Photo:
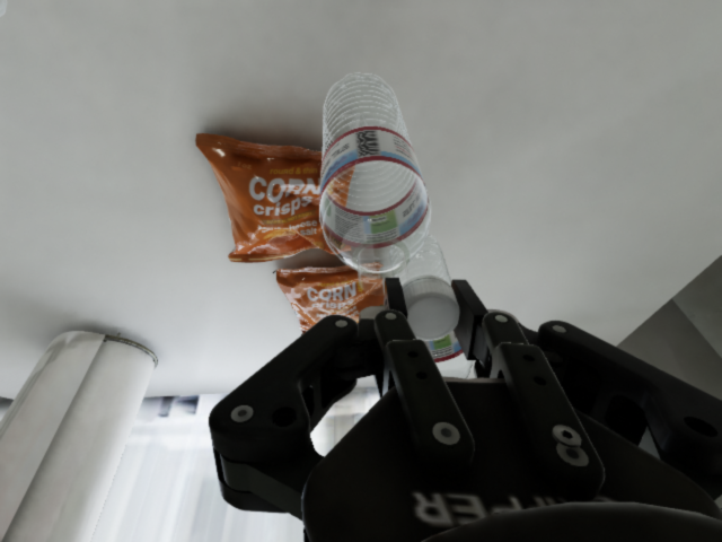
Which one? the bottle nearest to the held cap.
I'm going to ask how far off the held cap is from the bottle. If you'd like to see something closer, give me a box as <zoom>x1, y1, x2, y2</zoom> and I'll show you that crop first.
<zoom>330, 200, 530, 400</zoom>
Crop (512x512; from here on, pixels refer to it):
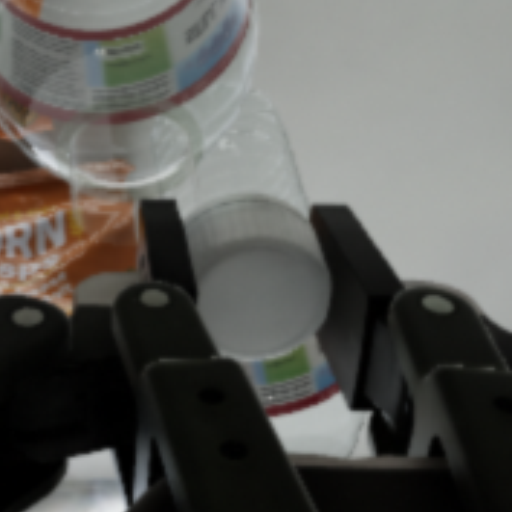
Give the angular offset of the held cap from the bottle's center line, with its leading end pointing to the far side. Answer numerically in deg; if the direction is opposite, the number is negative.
19
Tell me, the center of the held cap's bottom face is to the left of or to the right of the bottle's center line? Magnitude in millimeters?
18 mm right
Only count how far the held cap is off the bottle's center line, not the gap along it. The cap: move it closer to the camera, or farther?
Closer
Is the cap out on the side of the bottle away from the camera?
Yes
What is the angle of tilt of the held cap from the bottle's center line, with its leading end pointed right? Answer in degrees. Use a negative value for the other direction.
1
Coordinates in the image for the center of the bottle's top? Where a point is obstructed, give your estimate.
(129, 154)
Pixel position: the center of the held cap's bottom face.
(242, 256)
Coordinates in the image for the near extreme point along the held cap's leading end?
(233, 193)
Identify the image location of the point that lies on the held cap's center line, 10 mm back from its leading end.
(250, 288)
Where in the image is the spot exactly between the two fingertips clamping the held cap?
(237, 244)
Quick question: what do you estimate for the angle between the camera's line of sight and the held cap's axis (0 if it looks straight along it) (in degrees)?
36
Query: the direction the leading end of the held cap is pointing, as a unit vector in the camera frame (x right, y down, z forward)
[0.02, -0.50, 0.87]
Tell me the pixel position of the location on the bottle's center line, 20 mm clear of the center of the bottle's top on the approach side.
(140, 233)
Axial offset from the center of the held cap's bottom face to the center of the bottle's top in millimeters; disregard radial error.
22 mm
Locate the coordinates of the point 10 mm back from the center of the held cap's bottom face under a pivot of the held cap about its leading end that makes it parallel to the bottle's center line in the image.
(253, 300)
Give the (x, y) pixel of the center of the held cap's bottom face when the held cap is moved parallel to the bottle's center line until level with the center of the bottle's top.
(223, 173)
